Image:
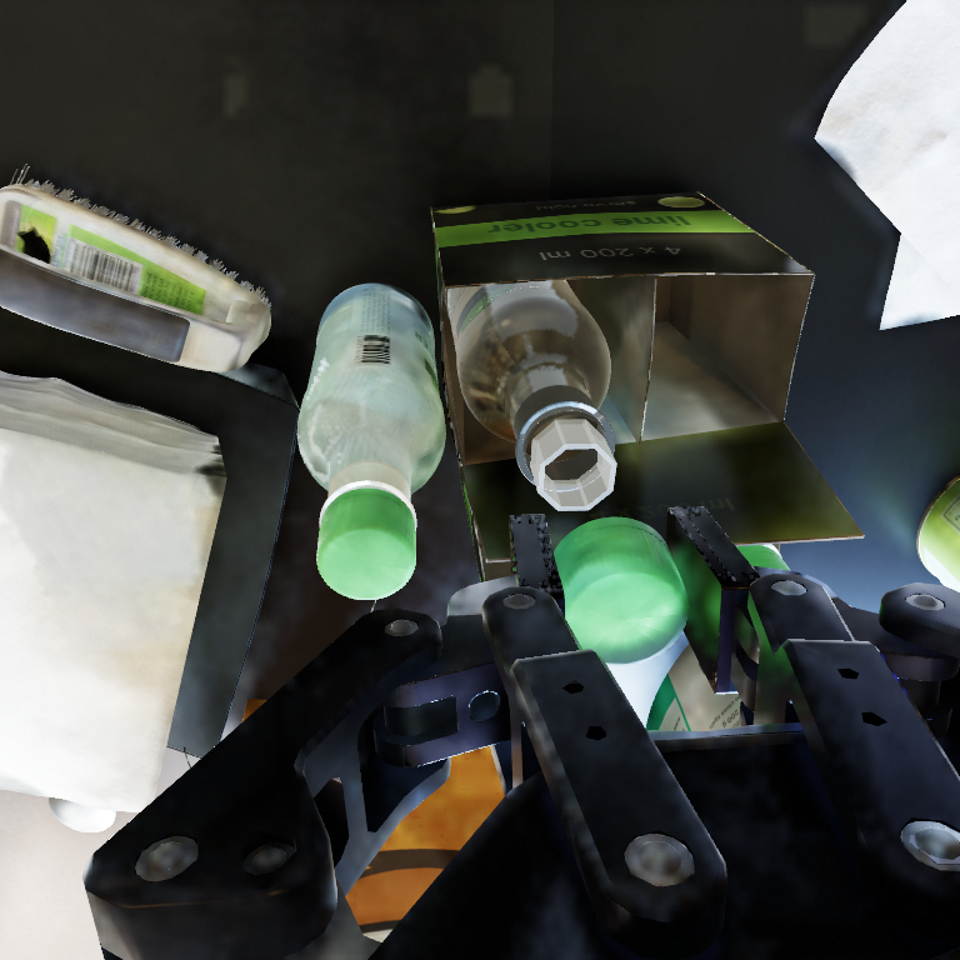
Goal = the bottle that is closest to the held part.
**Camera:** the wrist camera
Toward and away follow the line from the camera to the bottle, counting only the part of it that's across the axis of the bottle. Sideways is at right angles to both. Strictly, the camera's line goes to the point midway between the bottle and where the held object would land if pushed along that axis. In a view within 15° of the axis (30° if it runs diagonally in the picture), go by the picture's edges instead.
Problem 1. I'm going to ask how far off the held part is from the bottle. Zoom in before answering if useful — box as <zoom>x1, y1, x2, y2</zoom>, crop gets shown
<zoom>490, 380, 820, 710</zoom>
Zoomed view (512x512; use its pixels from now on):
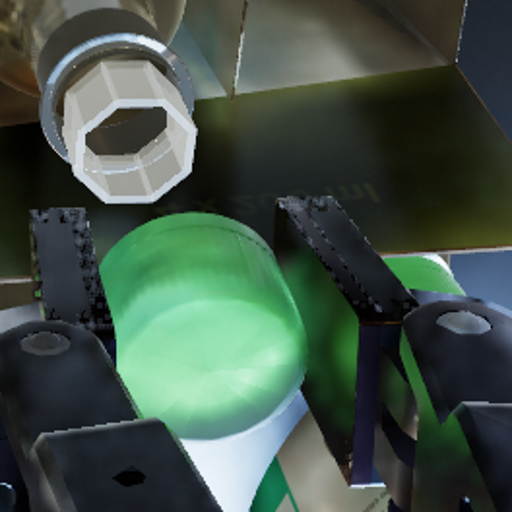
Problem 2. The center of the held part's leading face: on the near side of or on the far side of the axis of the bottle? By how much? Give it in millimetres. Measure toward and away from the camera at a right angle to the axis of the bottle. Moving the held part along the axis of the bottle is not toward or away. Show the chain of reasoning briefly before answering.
Leading end at (185, 293), bottle at (135, 152)
Gap along the axis ≈ 36.5 mm
Pushed straight on, it lands at (132, 155)
Its miss has a component of 1.4 px to the far side
Scale that way ≈ 5.25 px/mm
Offset = 1.4 / 5.25 = 0.3 mm
So: Far side, 0.3 mm
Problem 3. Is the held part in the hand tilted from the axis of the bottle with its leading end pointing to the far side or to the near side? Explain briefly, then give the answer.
If it were straight, the held part would be seen about 40° from end-on
It's seen about 36° from end-on
Its back end leans 40 - 36 = 4° to the near side, so its leading end points to the far side
So: Far side
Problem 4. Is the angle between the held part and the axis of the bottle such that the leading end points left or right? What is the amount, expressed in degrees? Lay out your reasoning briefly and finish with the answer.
Leading end at (185, 293)
10 mm back along its center line: (198, 337)
If it were straight, that would be at (203, 340)
The difference has a component of 3.5 px left
At about 7.87 px/mm, that's 3.5 / 7.87 = 0.4 mm
Its back end leans asin(0.4 / 10) = 2° that way, so its leading end points right
So: Right, 2°
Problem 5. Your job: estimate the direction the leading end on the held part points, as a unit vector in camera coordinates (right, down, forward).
[-0.03, -0.47, 0.88]
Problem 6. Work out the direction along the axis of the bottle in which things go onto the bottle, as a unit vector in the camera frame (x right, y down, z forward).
[-0.09, -0.51, 0.86]
